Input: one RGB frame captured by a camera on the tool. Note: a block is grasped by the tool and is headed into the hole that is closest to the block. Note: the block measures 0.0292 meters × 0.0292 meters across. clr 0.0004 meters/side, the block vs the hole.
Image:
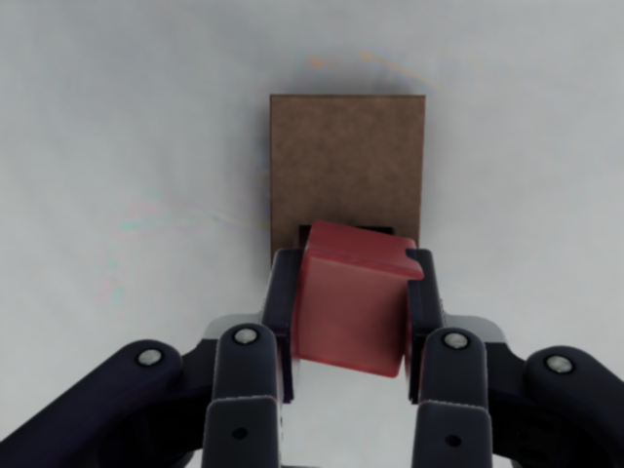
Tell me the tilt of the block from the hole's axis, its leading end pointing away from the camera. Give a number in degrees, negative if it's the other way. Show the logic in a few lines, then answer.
Leading end at (353, 275)
20 mm back along its center line: (352, 302)
If it were straight, that would be at (352, 296)
The difference has a component of 6.2 px further from the camera
At about 3.73 px/mm, that's 6.2 / 3.73 = 1.7 mm
Its rear end leans asin(1.7 / 20) = 5° that way, so its leading end points nearer to the camera
Final answer: -5

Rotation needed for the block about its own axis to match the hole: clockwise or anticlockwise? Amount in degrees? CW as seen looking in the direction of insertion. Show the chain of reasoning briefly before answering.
Across its leading end, its midline runs from (304, 265) to (403, 285)
Matched to the hole, that would run from (303, 274) to (404, 276)
So it's rolled about 11° clockwise
Final answer: anticlockwise, 11°

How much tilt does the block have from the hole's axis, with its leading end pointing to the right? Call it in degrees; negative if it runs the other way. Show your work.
Leading end at (353, 275)
20 mm back along its center line: (352, 302)
If it were straight, that would be at (352, 296)
The difference has a component of 0.6 px to the right
At about 3.9 px/mm, that's 0.6 / 3.9 = 0.2 mm
Its rear end leans asin(0.2 / 20) = 1° that way, so its leading end points to the left
Final answer: -1

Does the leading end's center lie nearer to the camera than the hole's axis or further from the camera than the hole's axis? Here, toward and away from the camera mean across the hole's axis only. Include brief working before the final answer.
Leading end at (353, 275), hole at (343, 274)
Gap along the axis ≈ 6.9 mm
Pushed straight in, it lands at (353, 269)
Its miss has a component of 6.3 px nearer to the camera
Scale that way ≈ 3.23 px/mm
Offset = 6.3 / 3.23 = 2.0 mm
Final answer: nearer

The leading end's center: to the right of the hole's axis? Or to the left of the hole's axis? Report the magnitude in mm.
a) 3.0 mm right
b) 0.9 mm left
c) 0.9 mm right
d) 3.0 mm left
a
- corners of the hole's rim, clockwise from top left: (293, 224), (395, 226), (391, 324), (293, 320)
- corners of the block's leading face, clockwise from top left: (313, 217), (415, 238), (391, 331), (294, 310)
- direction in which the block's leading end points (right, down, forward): [0.07, -0.28, 0.96]
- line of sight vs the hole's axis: 15°
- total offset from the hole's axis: 3.6 mm
